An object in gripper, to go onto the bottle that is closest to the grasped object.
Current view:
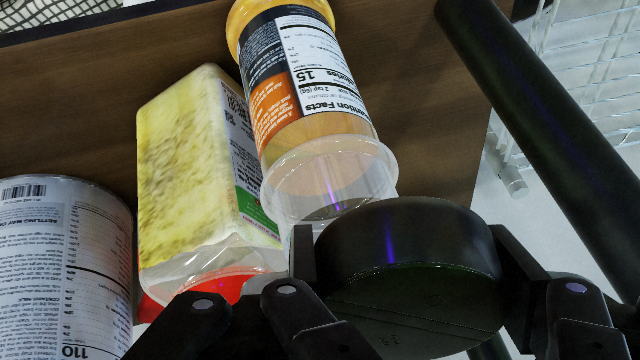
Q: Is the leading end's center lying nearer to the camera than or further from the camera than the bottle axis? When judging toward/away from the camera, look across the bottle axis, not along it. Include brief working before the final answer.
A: Leading end at [401, 254], bottle at [332, 193]
Gap along the axis ≈ 42.0 mm
Pushed straight on, it lands at [362, 156]
Its miss has a component of 25.3 px nearer to the camera
Scale that way ≈ 1.67 px/mm
Offset = 25.3 / 1.67 = 15.1 mm
Final answer: Nearer

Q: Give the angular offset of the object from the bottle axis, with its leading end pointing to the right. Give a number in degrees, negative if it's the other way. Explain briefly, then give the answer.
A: Leading end at [401, 254]
20 mm back along its center line: [409, 313]
If it were straight, that would be at [424, 313]
The difference has a component of 13.7 px to the left
At about 3.55 px/mm, that's 13.7 / 3.55 = 3.9 mm
Its back end leans asin(3.9 / 20) = 11° that way, so its leading end points to the right
Final answer: +11

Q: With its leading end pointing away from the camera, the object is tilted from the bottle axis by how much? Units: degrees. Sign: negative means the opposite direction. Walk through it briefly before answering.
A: If it were straight, the object would be seen about 62° from end-on
It's seen about 56° from end-on
Its back end leans 62 - 56 = 6° nearer to the camera, so its leading end points further from the camera
Final answer: +6

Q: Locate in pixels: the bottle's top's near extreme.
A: [315, 151]

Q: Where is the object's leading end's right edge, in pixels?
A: [492, 238]

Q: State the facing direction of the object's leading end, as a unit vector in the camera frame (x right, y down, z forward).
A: [-0.02, -0.73, 0.68]

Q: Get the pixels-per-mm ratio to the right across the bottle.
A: 2.6

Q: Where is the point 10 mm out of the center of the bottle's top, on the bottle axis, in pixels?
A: [339, 214]

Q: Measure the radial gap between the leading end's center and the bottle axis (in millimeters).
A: 21.4
